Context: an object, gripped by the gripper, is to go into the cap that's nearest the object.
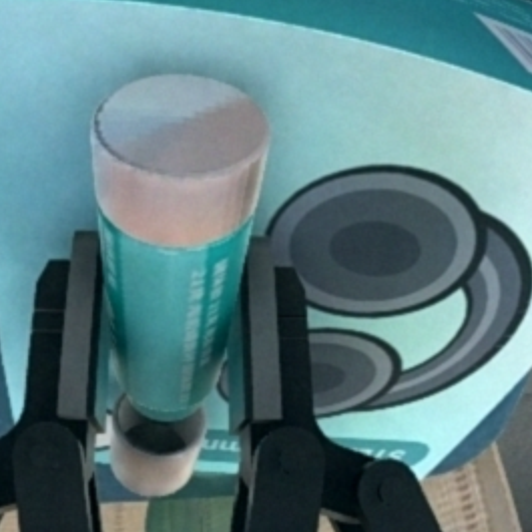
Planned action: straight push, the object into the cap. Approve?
No. Tilt the object's tail end 4 degrees right and 8 degrees to the far side, pivoting on its leading end. Move the object 2.4 mm to the near side. Then slide it straight in.
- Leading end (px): (166, 383)
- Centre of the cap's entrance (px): (160, 416)
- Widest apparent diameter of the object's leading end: 83 px
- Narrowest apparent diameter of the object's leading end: 73 px
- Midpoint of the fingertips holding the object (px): (170, 280)
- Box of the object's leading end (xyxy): [124, 347, 208, 421]
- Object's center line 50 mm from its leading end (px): (173, 252)
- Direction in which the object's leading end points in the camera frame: [-0.08, 0.51, 0.86]
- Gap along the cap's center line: 12.0 mm
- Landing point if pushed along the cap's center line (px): (161, 408)
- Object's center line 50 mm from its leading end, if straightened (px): (197, 231)
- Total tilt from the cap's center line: 9 degrees
